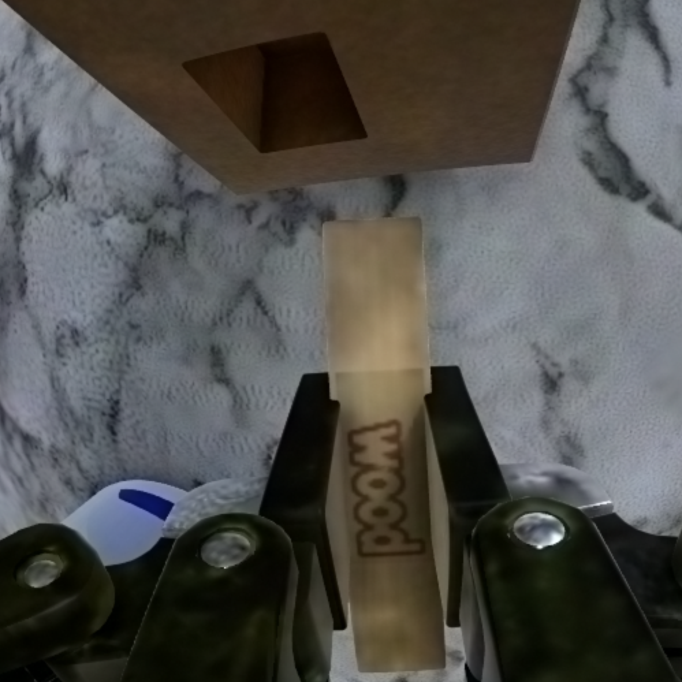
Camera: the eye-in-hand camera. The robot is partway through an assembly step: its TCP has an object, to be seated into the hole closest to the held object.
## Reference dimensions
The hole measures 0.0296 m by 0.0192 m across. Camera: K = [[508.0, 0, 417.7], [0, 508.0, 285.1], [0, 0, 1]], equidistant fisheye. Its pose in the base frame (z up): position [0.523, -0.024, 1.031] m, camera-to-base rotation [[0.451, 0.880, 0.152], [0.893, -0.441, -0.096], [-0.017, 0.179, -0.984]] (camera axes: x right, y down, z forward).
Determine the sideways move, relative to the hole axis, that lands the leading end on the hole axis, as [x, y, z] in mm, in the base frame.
[-10.3, -6.4, 19.8]
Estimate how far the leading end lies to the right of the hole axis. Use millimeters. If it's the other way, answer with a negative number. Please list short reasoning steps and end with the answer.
Leading end at x=375, y=234, hole at x=285, y=103
Gap along the axis ≈ 15.0 mm
Pushed straight in, it lands at x=371, y=154
Its miss has a component of 84.0 px right
Scale that way ≈ 6.17 px/mm
Offset = 84.0 / 6.17 = 13.6 mm
Answer: 13.6
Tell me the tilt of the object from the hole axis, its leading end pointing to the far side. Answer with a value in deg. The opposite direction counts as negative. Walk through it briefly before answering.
If it were straight, the object would be seen about 74° from end-on
It's seen about 79° from end-on
Its back end leans 79 - 74 = 5° to the far side, so its leading end points to the near side
Answer: -5
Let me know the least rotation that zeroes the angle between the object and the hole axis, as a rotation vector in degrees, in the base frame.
[-2, -4, 1]
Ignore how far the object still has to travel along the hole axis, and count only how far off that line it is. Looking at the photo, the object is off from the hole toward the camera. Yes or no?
No
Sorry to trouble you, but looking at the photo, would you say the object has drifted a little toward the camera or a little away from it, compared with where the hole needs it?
away
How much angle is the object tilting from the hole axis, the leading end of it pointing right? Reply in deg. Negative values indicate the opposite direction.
0
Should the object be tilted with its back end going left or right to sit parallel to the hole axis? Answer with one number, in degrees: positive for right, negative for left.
0
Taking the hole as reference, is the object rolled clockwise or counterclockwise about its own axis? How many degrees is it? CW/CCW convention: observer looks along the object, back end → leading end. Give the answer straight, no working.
7° clockwise
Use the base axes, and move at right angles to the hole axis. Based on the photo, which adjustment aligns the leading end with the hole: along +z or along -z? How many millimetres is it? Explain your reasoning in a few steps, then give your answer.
Move right ≈ -13.6 mm, along [0.43, 0.89, -0.18]
Move to the far side ≈ -18.8 mm, along [0.24, -0.30, -0.92]
z: -13.6 × -0.18 + -18.8 × -0.92 = 19.7 mm
Answer: 19.7 mm +z
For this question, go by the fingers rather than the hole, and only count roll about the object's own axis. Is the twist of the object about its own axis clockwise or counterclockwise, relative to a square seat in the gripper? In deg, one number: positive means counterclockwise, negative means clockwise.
2
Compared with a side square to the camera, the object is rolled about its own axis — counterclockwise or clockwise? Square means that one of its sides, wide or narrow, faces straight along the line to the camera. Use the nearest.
Counterclockwise
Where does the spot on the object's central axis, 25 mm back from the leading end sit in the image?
x=383, y=381
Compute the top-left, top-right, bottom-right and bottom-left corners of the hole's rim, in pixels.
x=179, y=63, x=324, y=30, x=368, y=138, x=261, y=153
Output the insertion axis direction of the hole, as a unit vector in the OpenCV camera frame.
[-0.08, -0.98, 0.17]
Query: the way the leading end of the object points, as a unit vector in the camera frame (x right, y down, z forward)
[-0.06, -0.99, 0.09]
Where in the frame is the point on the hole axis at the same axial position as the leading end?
x=284, y=199
